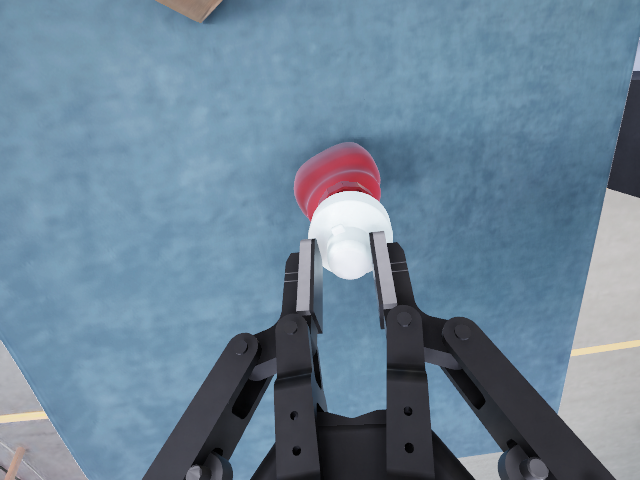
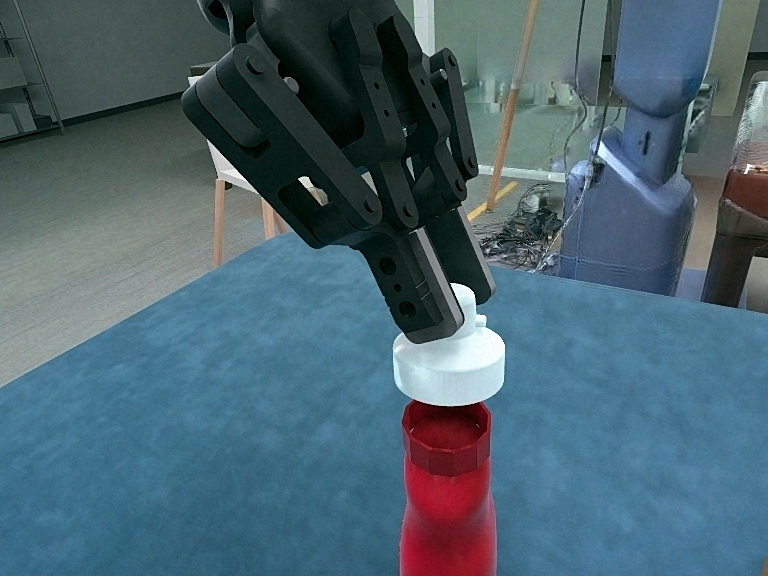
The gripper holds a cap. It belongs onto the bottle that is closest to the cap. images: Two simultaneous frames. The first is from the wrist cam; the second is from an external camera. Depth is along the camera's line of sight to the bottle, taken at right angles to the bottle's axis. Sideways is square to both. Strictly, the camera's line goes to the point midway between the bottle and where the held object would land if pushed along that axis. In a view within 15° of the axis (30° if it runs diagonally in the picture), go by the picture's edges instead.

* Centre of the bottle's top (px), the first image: (349, 216)
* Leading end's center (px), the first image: (350, 228)
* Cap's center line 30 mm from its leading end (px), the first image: (349, 256)
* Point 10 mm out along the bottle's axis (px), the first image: (351, 222)
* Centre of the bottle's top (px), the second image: (446, 418)
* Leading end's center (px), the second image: (448, 376)
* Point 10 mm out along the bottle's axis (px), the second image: (445, 398)
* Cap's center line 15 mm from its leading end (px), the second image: (448, 341)
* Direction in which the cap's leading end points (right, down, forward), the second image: [0.05, 0.94, 0.35]
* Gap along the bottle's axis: 19.8 mm
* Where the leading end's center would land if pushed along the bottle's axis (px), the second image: (449, 415)
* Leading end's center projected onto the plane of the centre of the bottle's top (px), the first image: (345, 216)

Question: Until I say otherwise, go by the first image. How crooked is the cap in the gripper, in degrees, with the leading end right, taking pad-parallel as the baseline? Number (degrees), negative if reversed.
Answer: 1.3

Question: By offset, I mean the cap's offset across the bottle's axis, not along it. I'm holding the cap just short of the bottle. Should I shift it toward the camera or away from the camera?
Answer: I should shift it away from the camera.

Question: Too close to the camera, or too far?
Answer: Too close.

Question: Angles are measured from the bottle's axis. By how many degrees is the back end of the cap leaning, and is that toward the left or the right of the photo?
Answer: 8.9°, toward the left.

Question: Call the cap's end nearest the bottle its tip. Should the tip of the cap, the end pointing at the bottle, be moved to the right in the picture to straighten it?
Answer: No

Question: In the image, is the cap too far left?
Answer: Yes
